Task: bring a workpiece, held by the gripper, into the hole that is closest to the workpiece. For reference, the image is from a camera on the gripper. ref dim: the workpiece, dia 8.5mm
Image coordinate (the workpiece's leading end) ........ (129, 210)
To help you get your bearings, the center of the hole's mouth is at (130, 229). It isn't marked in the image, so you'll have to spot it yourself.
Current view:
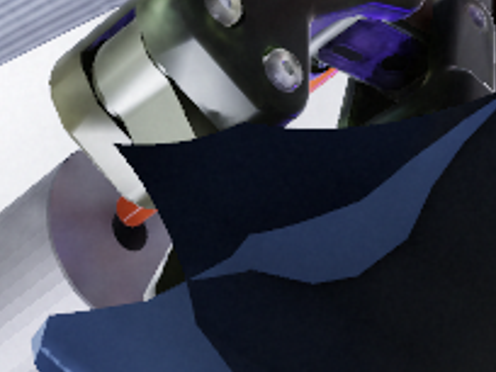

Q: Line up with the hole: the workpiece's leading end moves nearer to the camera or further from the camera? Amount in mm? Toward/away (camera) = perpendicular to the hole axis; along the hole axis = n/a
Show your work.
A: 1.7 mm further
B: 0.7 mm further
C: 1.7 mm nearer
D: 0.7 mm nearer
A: Leading end at (129, 210), hole at (130, 229)
Gap along the axis ≈ 1.5 mm
Pushed straight in, it lands at (125, 213)
Its miss has a component of 4.9 px further from the camera
Scale that way ≈ 2.9 px/mm
Offset = 4.9 / 2.9 = 1.7 mm
So: C
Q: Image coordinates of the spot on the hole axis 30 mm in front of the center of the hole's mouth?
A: (209, 169)
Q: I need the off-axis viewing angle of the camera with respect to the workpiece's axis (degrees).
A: 48
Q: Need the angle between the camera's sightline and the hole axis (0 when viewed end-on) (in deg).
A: 47
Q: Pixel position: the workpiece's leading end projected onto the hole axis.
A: (133, 226)
